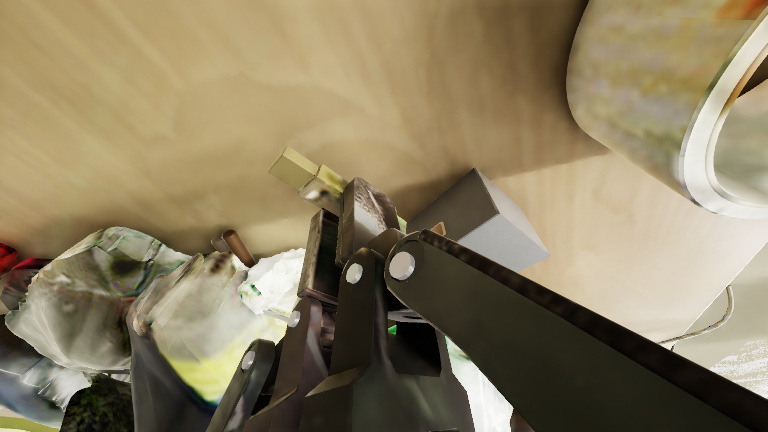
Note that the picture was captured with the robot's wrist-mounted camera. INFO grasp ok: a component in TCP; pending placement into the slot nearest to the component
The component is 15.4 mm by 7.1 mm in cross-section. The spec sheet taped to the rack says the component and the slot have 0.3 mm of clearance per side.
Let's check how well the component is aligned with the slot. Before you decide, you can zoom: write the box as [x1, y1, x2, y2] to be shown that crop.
[280, 120, 480, 320]
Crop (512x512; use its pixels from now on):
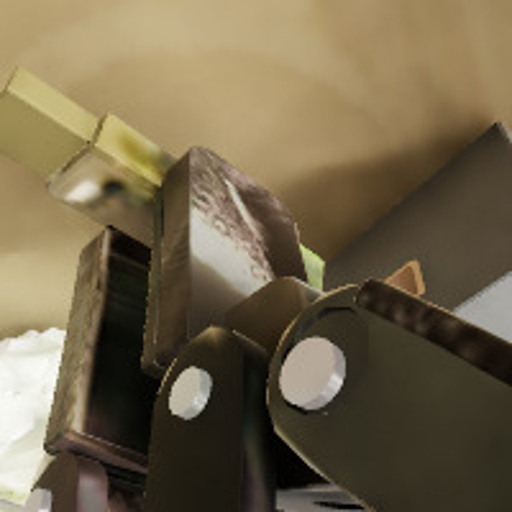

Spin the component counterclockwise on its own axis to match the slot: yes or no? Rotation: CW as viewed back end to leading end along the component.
yes

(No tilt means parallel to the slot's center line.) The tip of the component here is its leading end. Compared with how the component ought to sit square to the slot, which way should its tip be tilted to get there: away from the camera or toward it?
Toward it

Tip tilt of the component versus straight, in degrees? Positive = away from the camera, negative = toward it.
+7°

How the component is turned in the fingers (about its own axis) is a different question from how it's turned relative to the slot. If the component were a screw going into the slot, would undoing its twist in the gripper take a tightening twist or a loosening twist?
It would take a loosening twist of 15 degrees.

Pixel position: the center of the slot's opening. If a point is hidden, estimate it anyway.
(382, 301)

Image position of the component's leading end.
(290, 289)

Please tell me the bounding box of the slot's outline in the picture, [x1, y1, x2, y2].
[351, 263, 418, 338]

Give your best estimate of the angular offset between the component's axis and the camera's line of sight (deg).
55°

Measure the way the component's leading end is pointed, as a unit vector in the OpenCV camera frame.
[0.71, 0.47, 0.52]

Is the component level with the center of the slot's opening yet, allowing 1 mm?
no

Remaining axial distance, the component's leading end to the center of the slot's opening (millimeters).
18 mm

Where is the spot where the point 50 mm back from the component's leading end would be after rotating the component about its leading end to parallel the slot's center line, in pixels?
(25, 131)

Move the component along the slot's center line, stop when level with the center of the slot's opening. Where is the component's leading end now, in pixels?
(364, 332)

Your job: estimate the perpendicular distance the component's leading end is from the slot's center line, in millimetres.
7 mm
